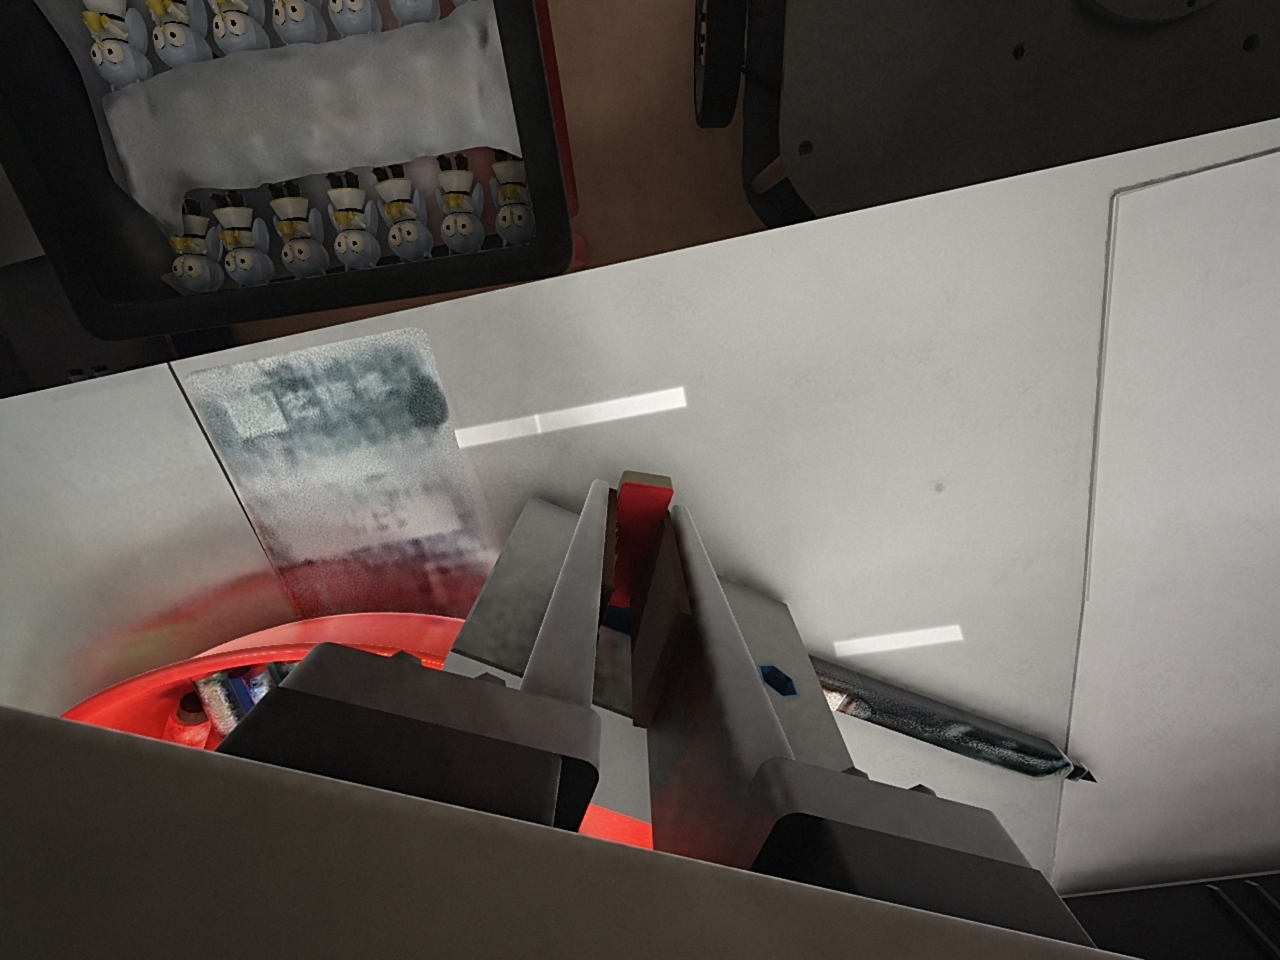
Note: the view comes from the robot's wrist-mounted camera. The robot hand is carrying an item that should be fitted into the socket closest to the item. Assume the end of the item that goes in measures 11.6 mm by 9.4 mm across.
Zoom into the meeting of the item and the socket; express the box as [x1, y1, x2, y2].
[490, 430, 720, 660]
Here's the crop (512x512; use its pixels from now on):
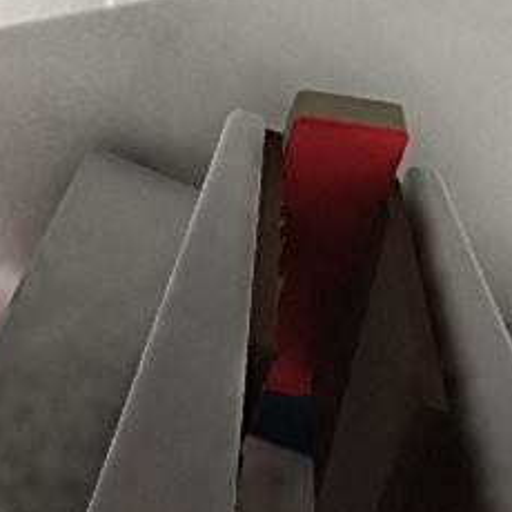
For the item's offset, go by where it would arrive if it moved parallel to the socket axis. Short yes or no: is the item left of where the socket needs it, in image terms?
Yes
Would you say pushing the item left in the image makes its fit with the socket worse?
Yes
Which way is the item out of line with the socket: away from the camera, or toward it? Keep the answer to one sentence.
It is out of line away from the camera.
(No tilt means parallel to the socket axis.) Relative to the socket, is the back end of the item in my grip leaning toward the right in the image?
No
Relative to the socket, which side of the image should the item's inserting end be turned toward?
Left
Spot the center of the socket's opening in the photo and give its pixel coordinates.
(280, 411)
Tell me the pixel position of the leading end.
(257, 368)
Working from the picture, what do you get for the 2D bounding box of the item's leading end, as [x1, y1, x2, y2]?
[208, 334, 303, 404]
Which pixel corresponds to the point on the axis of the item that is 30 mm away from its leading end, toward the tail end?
(339, 137)
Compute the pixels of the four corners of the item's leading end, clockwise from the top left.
(214, 334), (303, 358), (303, 404), (208, 378)
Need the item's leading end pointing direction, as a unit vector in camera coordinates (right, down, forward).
[-0.31, 0.89, 0.32]
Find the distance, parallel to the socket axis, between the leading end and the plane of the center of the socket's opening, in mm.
2.5 mm
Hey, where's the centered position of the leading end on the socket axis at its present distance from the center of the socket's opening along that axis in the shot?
(288, 395)
